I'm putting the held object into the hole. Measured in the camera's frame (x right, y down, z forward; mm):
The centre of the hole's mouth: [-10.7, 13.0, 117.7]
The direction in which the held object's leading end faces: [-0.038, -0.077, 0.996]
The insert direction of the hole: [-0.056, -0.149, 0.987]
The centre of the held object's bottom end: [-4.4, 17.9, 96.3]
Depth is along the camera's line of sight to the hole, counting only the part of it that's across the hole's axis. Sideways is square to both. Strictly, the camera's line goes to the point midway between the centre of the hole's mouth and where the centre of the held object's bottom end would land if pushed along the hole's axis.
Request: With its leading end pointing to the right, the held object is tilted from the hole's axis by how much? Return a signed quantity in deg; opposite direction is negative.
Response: 1

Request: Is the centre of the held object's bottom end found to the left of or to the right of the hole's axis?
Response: Right

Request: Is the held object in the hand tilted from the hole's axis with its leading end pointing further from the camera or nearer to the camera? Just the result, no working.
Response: Further

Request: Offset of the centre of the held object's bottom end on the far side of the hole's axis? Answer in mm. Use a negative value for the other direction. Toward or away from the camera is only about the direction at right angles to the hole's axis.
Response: 1.3
